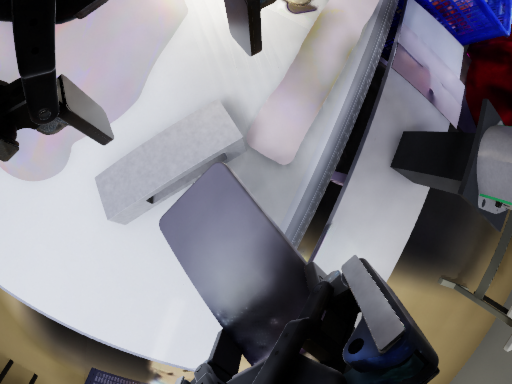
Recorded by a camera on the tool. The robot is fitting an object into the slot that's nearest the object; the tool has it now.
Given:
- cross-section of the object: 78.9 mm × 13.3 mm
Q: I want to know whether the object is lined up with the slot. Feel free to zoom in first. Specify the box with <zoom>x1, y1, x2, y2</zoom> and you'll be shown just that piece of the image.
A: <zoom>70, 74, 380, 384</zoom>
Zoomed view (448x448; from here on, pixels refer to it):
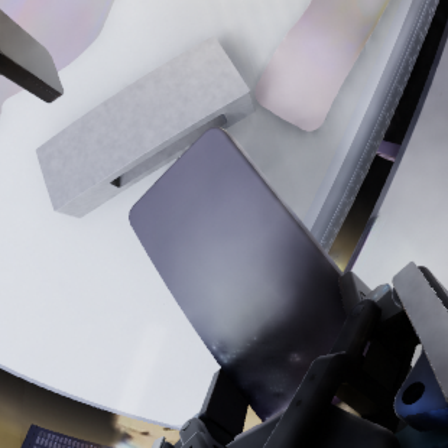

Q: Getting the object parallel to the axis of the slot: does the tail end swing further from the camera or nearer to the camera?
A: Further

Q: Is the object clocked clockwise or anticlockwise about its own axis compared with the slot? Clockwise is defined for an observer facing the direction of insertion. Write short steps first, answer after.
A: Across its leading end, its midline runs from (133, 211) to (215, 127)
Matched to the slot, that would run from (124, 208) to (222, 133)
So it's rolled about 16° anticlockwise
So: Anticlockwise

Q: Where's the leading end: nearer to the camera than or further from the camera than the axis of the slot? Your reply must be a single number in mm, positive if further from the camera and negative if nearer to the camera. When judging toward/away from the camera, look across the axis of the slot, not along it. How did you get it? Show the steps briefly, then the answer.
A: Leading end at (172, 171), slot at (168, 152)
Gap along the axis ≈ 14.3 mm
Pushed straight in, it lands at (161, 150)
Its miss has a component of 3.8 px nearer to the camera
Scale that way ≈ 0.74 px/mm
Offset = 3.8 / 0.74 = 5.1 mm
So: -5.1

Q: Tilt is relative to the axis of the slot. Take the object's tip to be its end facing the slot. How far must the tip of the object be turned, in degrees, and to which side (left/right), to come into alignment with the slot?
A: 6 degrees, right

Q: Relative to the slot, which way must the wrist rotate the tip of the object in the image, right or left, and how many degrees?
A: Right, 6 degrees
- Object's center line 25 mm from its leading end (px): (194, 205)
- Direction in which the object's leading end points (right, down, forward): [-0.59, -0.73, 0.36]
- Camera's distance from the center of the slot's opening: 22.4 cm
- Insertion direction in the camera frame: [-0.50, -0.82, 0.27]
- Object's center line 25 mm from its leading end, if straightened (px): (191, 209)
